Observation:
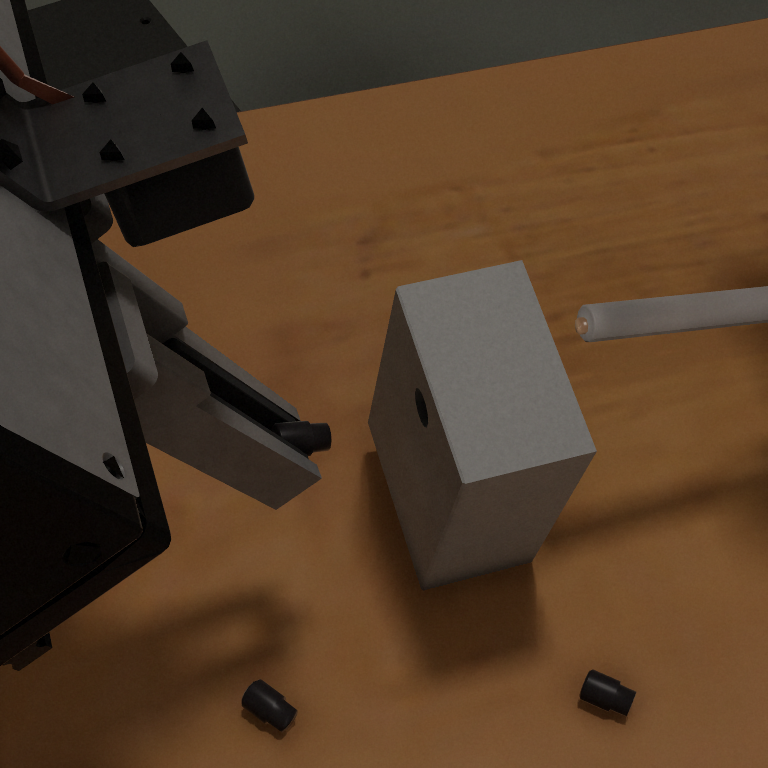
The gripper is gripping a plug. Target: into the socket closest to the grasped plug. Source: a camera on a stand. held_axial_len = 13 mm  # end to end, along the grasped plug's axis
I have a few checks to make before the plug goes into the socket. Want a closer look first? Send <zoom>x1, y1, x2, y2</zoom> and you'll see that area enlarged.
<zoom>260, 310, 480, 530</zoom>
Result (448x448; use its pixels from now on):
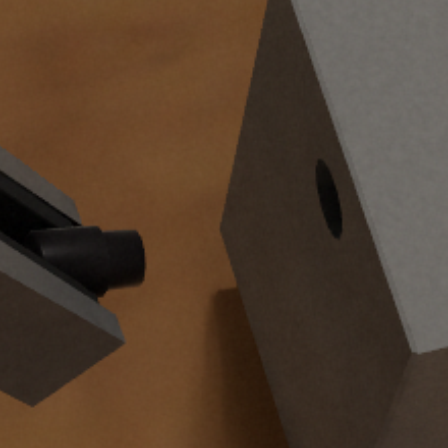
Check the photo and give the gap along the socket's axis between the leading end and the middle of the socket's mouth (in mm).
23.0
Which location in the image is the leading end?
[135, 257]
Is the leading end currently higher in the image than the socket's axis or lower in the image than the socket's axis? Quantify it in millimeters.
1.5 mm lower
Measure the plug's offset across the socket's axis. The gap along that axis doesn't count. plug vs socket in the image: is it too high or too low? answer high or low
low
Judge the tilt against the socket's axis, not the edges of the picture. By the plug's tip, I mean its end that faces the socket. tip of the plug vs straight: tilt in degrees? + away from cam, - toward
+10°
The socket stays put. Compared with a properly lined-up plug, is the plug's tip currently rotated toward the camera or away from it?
The tip is rotated 10° away from the camera.
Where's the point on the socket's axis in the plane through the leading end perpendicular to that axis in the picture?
[134, 244]
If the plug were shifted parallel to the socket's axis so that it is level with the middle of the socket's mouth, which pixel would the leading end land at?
[330, 212]
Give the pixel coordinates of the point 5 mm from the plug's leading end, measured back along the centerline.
[93, 261]
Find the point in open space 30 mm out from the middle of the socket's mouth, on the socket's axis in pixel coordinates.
[74, 258]
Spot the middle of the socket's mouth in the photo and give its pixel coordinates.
[328, 199]
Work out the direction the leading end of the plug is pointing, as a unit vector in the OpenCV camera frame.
[0.93, -0.07, 0.37]
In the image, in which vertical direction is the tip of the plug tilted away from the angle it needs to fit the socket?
Down
